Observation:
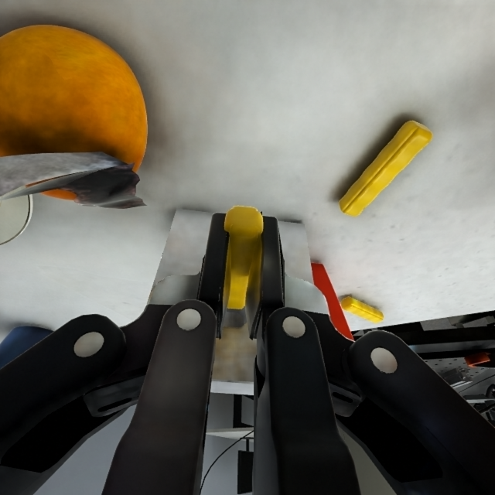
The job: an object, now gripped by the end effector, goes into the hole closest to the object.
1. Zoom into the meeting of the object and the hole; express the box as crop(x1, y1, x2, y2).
crop(140, 220, 290, 370)
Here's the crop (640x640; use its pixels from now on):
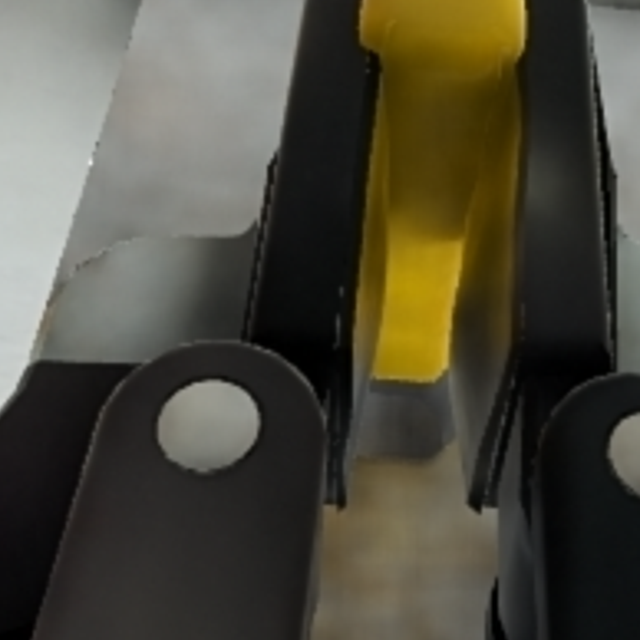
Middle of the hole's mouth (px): (394, 390)
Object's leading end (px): (403, 333)
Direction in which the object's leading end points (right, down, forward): [-0.11, 0.64, 0.76]
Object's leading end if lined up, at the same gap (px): (397, 378)
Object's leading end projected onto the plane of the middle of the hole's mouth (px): (400, 345)
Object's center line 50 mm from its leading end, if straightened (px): (465, 13)
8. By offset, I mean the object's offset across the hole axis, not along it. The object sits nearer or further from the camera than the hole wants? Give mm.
Further, 6 mm.
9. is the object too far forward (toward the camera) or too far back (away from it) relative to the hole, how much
too far back, 6 mm
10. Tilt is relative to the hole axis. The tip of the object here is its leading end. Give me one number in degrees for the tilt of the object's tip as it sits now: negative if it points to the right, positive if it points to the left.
-2°
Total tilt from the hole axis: 2°
